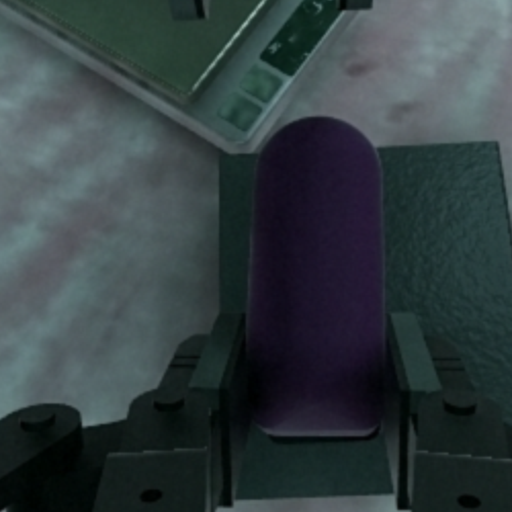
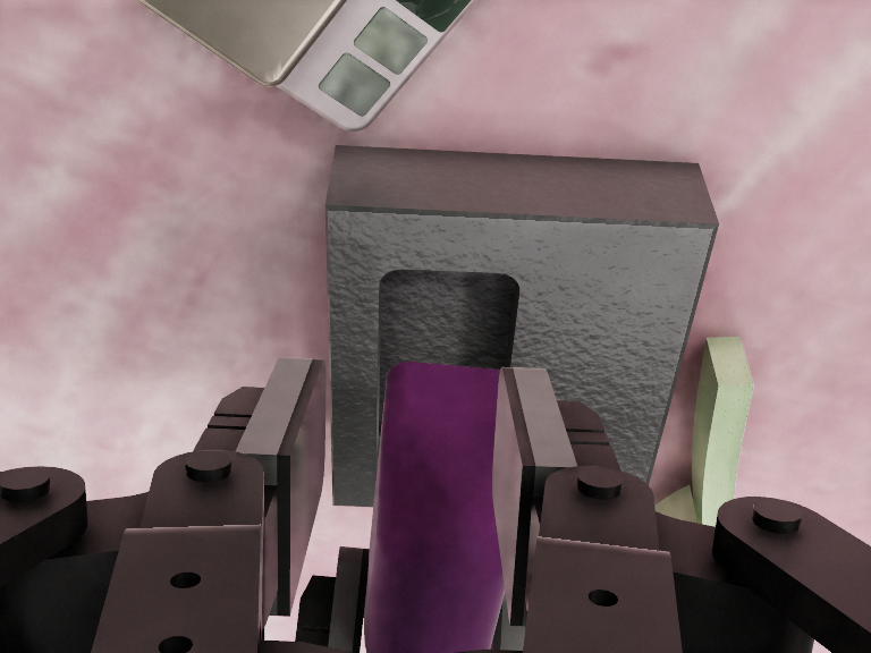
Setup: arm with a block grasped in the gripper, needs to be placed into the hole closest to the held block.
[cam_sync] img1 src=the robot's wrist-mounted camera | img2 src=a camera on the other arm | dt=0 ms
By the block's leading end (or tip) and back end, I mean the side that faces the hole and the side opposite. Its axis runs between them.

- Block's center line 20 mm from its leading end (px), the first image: (317, 270)
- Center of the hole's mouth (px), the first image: (318, 312)
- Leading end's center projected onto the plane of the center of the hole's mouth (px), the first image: (318, 319)
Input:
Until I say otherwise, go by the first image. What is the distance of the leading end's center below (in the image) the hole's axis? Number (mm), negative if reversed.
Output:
1.8
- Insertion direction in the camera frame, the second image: [0.02, -0.65, 0.76]
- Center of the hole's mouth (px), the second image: (442, 384)
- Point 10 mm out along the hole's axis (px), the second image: (442, 414)
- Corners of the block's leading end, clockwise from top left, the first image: (264, 170), (374, 170), (380, 437), (255, 435)
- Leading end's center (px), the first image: (318, 294)
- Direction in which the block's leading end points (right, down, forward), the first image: [0.05, 0.35, 0.94]
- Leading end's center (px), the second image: (440, 472)
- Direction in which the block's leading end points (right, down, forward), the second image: [0.03, -0.64, 0.77]
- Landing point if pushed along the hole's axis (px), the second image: (441, 389)
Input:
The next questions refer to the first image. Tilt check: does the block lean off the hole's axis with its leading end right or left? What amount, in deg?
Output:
1° right
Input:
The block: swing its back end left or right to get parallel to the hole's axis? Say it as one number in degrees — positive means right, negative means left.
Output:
1
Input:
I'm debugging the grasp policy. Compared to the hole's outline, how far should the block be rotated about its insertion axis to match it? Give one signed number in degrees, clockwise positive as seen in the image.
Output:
-3°
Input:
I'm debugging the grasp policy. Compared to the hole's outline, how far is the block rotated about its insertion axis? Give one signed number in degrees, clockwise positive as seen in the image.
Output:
3°
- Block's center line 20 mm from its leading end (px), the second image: (438, 545)
